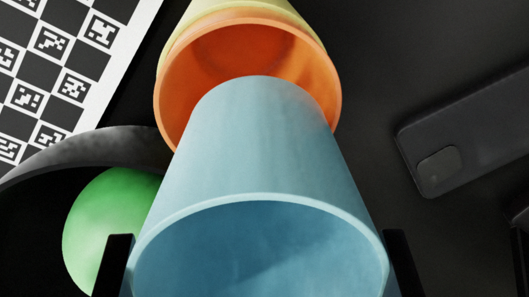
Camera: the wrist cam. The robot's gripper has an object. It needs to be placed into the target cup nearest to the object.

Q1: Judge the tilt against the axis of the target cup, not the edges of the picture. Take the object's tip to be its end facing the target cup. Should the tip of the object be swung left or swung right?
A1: It should be swung left.
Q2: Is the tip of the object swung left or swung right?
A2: It's swung right.
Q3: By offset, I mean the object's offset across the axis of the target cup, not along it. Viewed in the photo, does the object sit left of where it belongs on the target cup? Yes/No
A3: No
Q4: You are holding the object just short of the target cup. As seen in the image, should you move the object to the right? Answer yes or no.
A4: No
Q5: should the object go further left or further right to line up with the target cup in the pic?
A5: further left
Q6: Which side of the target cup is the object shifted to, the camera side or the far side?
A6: The far side, 10 mm.
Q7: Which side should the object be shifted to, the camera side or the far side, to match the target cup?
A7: The camera side, 10 mm.
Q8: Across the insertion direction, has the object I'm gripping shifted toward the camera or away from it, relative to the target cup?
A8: It has shifted away from the camera.
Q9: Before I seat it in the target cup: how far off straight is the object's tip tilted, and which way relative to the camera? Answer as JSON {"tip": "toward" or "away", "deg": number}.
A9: {"tip": "toward", "deg": 2}
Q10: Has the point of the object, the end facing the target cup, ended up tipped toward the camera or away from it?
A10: Toward the camera
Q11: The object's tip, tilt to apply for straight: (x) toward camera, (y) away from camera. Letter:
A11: y
